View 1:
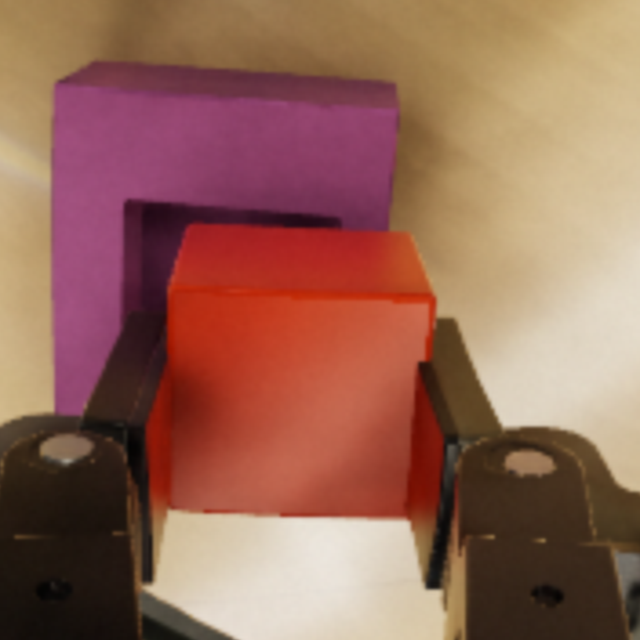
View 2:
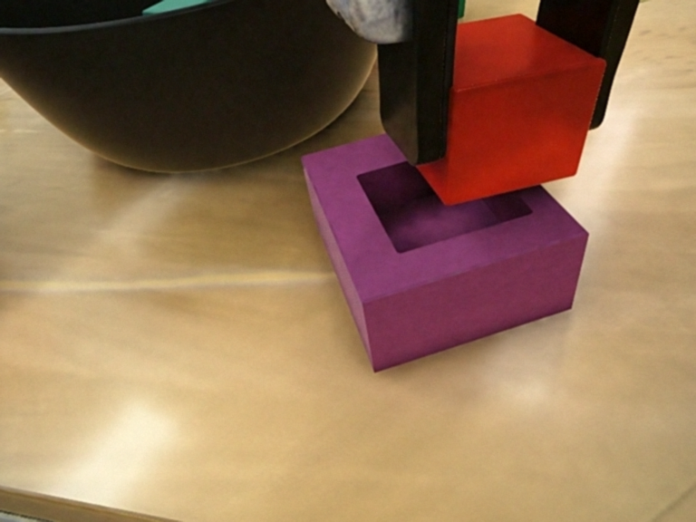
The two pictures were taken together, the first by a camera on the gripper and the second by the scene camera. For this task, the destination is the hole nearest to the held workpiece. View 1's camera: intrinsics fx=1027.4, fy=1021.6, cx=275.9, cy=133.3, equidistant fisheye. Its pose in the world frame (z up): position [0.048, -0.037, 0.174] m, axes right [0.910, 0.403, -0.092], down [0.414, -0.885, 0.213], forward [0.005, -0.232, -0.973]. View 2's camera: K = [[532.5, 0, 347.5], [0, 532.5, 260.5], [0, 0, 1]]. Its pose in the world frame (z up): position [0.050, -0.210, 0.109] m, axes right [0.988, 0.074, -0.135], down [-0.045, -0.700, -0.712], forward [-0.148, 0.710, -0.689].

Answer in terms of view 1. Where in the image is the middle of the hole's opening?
(226, 309)

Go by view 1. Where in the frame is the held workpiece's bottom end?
(294, 330)

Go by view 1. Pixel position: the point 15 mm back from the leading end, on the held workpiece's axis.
(295, 372)

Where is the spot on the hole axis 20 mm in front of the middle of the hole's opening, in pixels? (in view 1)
(206, 363)

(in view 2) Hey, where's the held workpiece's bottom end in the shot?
(479, 156)

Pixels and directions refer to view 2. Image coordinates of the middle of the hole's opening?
(438, 192)

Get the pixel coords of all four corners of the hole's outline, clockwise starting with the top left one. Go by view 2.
(355, 175), (470, 142), (534, 212), (397, 254)

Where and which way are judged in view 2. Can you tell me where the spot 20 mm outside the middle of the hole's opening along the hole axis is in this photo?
(436, 121)

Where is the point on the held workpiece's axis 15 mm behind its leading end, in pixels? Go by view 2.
(486, 98)

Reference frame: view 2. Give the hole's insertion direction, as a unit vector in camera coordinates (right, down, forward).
[0.14, 0.71, 0.69]

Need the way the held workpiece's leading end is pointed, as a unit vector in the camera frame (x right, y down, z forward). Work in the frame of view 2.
[0.06, 0.74, 0.67]

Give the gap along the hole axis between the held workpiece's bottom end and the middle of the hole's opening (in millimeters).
6.9

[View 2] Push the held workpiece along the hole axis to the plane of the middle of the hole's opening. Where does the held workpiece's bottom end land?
(478, 179)

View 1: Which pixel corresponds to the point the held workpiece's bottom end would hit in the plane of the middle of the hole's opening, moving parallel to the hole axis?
(297, 312)

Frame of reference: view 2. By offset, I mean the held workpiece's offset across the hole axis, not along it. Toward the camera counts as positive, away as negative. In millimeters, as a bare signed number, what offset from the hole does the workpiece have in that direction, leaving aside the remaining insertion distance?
-5.3

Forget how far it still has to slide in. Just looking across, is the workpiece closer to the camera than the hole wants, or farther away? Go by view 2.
farther away

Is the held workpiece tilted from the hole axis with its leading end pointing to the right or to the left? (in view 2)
left

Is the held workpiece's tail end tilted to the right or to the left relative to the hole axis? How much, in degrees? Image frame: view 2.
4° right

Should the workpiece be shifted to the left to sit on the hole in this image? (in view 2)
Yes

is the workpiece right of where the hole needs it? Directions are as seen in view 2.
yes

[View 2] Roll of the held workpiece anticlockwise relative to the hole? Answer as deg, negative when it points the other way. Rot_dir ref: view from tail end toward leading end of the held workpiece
1

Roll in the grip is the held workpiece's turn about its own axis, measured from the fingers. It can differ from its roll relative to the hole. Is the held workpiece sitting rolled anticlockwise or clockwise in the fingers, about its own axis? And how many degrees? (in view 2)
0°

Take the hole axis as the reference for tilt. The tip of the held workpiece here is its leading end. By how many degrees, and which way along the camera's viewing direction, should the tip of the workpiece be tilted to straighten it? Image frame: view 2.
3° away from the camera

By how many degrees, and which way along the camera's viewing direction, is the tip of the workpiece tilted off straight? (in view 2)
3° toward the camera

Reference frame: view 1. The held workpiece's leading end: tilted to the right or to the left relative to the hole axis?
left
